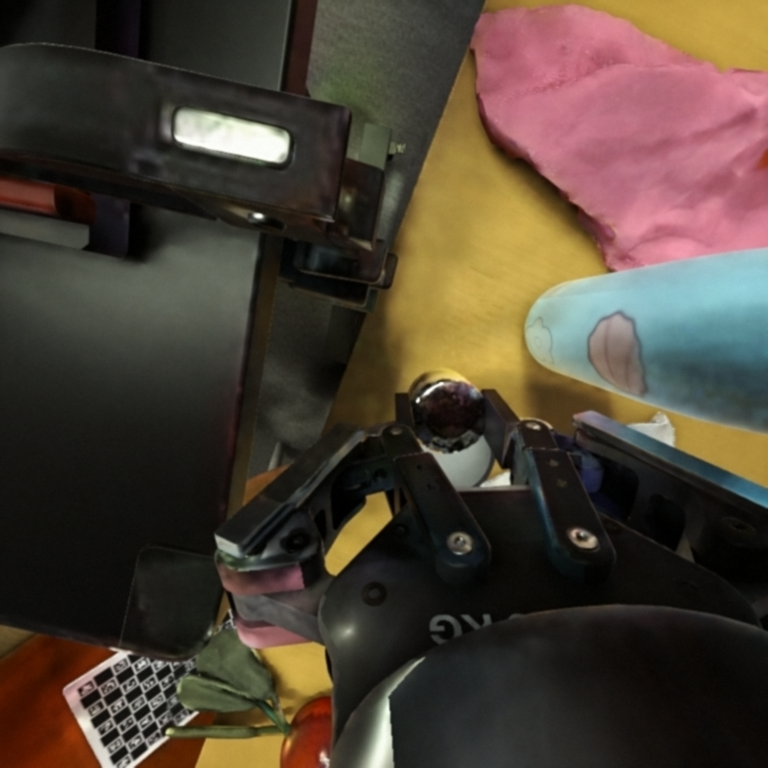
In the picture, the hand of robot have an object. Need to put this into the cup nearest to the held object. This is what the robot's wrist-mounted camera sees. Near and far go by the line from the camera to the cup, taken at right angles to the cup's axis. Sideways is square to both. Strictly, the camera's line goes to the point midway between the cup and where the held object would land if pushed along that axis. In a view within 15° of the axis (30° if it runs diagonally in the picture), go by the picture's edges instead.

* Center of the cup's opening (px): (446, 454)
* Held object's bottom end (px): (439, 401)
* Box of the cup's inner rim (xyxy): [403, 413, 490, 493]
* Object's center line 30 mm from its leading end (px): (448, 417)
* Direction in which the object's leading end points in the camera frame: [0.03, -0.21, 0.98]
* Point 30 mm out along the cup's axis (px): (455, 478)
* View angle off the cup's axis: 25 degrees
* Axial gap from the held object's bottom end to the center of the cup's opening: 7.2 mm
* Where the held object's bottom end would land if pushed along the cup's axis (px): (438, 398)
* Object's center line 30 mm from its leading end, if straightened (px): (448, 417)
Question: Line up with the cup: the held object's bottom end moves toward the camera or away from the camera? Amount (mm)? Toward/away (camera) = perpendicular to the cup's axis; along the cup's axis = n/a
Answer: Away, 33.9 mm
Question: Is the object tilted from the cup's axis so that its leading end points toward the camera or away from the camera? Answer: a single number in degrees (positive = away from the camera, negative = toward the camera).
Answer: -1
